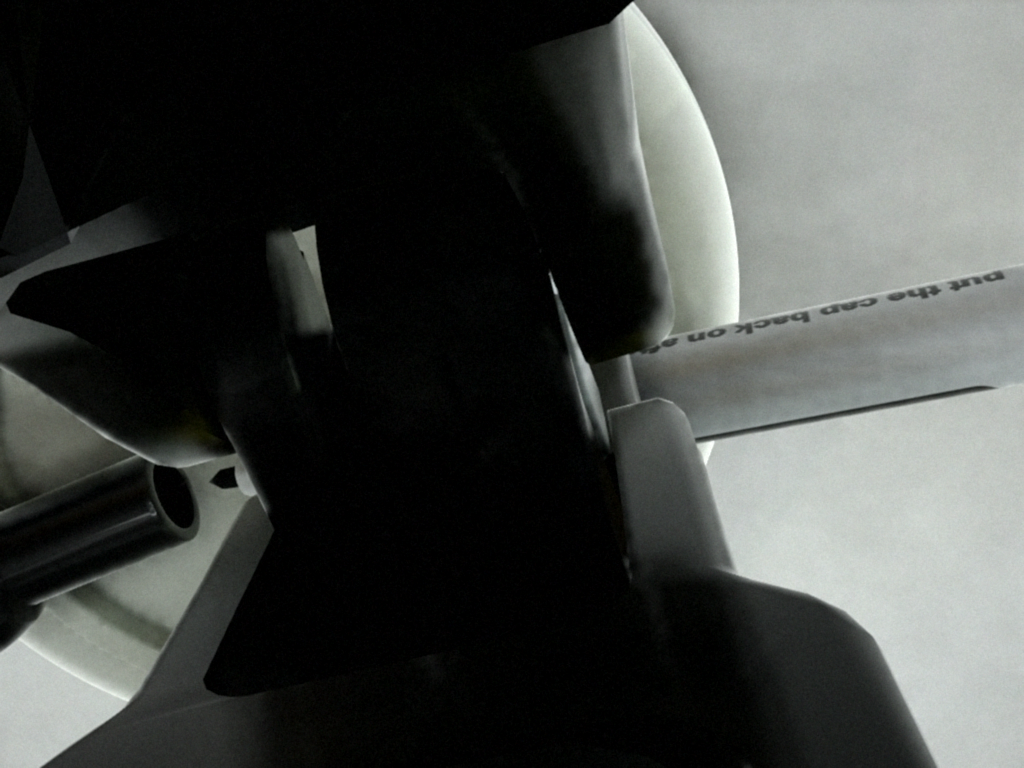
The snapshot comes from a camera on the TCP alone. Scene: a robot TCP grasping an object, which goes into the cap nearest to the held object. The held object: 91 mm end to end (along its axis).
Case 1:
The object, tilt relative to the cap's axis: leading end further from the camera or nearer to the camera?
further

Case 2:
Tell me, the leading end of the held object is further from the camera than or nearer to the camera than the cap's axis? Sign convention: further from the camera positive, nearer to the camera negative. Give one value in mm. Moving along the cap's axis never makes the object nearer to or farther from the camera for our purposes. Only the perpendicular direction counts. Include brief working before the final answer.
Leading end at (208, 482), cap at (174, 493)
Gap along the axis ≈ 4.6 mm
Pushed straight in, it lands at (167, 499)
Its miss has a component of 8.2 px nearer to the camera
Scale that way ≈ 4.36 px/mm
Offset = 8.2 / 4.36 = 1.9 mm
Answer: -1.9

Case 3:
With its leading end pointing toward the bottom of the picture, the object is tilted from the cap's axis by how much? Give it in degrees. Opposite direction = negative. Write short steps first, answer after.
Leading end at (208, 482)
50 mm back along its center line: (711, 384)
If it were straight, that would be at (683, 287)
The difference has a component of 98.3 px toward the bottom of the picture
At about 11.0 px/mm, that's 98.3 / 11.0 = 8.9 mm
Its tail end leans asin(8.9 / 50) = 10° that way, so its leading end points toward the top of the picture
Answer: -10

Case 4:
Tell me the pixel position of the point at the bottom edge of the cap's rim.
(188, 528)

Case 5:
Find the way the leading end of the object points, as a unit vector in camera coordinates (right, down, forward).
[-0.95, 0.19, 0.24]

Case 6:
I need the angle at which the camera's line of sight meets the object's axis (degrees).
62°
